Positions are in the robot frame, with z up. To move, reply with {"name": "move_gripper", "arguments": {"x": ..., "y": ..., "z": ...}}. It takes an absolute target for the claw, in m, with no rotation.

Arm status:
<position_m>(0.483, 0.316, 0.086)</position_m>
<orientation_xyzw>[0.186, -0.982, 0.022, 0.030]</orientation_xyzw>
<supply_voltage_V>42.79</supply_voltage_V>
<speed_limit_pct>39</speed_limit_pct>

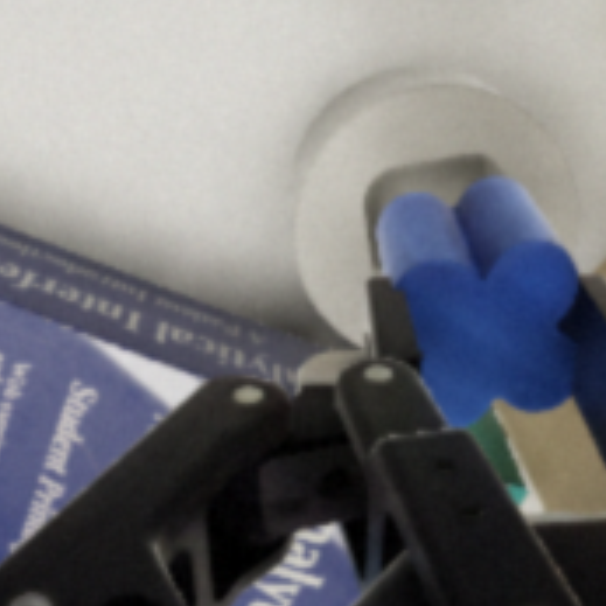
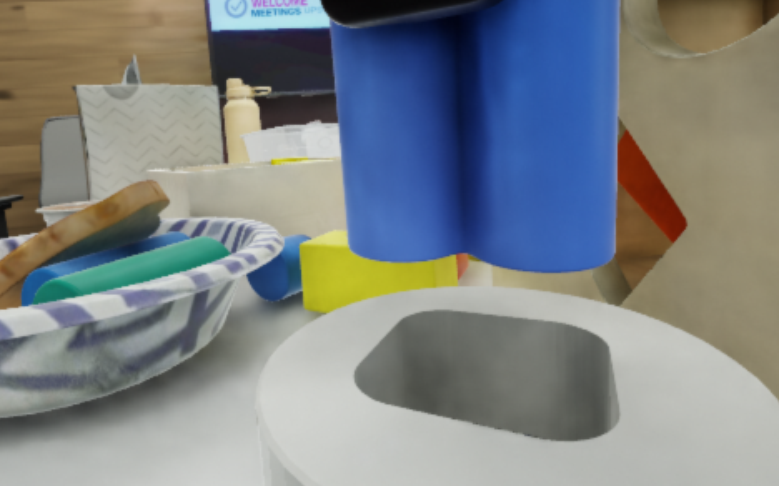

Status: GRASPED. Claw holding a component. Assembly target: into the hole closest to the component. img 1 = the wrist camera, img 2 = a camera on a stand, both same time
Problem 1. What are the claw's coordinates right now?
(0.483, 0.316, 0.086)

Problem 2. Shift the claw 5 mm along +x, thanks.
{"name": "move_gripper", "arguments": {"x": 0.488, "y": 0.316, "z": 0.086}}
